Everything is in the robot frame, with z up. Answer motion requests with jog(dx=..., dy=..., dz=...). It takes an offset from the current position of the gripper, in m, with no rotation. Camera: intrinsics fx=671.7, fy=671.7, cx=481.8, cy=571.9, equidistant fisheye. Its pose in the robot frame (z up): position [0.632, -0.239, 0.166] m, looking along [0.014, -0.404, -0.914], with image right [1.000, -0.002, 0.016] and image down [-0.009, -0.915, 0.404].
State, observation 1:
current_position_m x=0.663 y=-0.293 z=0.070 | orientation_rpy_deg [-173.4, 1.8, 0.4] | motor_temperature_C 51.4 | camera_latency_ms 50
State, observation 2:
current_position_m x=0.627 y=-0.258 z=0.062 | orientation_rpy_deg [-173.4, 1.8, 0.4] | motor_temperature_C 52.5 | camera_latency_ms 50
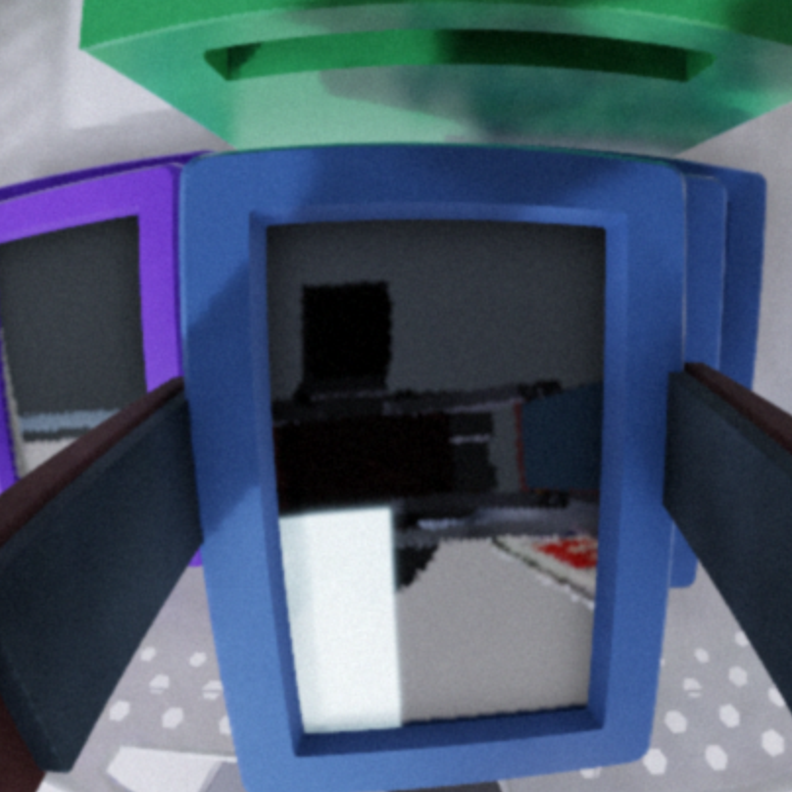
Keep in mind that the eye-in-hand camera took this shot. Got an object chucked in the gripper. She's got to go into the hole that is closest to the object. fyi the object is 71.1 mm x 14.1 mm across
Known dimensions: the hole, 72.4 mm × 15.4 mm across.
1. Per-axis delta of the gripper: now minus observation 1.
x=-0.036 y=0.035 z=-0.008
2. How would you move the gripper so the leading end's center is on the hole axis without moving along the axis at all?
jog(dx=0.003, dy=0.000, dz=0.000)
